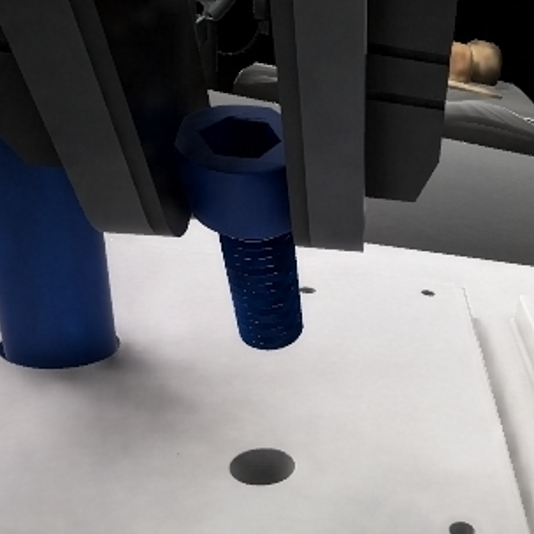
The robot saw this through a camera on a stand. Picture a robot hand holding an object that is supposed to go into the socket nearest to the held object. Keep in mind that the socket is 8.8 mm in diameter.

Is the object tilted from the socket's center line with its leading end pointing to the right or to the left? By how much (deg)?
6° right

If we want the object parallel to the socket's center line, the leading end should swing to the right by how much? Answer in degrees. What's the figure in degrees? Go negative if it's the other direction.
-6

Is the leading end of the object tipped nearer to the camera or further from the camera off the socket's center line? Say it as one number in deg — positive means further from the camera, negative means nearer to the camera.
21

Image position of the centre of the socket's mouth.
(263, 465)

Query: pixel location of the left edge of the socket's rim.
(230, 466)

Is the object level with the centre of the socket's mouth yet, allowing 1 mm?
No

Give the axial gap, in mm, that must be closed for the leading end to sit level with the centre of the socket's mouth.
23 mm

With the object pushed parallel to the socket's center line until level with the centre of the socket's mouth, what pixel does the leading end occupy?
(270, 466)

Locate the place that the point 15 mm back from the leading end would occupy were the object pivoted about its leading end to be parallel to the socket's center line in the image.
(272, 218)
